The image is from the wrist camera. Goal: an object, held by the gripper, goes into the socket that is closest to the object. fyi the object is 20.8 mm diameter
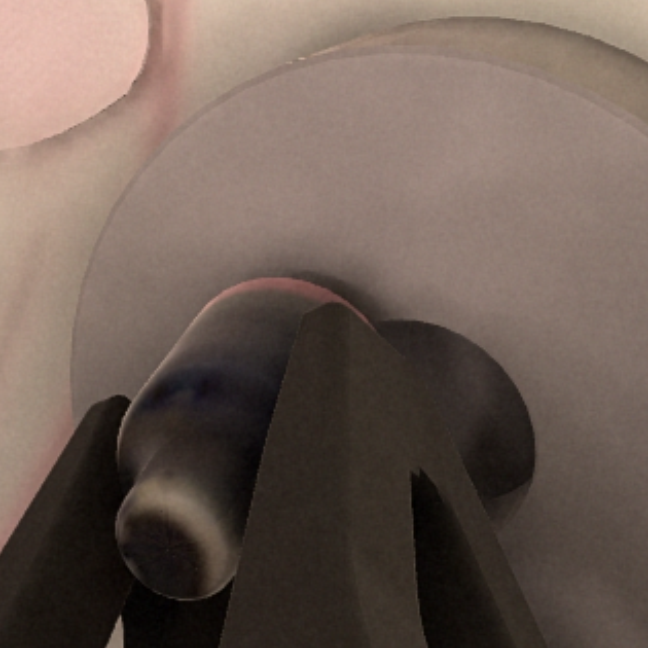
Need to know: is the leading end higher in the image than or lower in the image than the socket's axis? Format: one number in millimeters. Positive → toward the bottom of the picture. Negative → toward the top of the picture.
-5.2

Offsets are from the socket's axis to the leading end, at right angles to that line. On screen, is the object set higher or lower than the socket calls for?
higher

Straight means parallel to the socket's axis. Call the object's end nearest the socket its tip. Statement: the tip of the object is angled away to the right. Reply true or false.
false
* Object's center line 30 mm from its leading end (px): [176, 539]

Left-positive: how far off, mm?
11.0 mm

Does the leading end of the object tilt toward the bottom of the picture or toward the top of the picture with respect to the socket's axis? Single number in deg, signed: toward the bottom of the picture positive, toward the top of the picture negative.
-3

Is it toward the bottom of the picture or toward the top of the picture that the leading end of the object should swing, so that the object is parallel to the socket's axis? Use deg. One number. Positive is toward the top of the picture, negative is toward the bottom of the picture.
-3
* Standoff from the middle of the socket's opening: 3.9 mm
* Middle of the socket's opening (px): [413, 438]
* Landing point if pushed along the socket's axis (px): [303, 368]
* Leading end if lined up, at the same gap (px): [401, 453]
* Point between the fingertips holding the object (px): [253, 383]
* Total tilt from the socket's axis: 6°
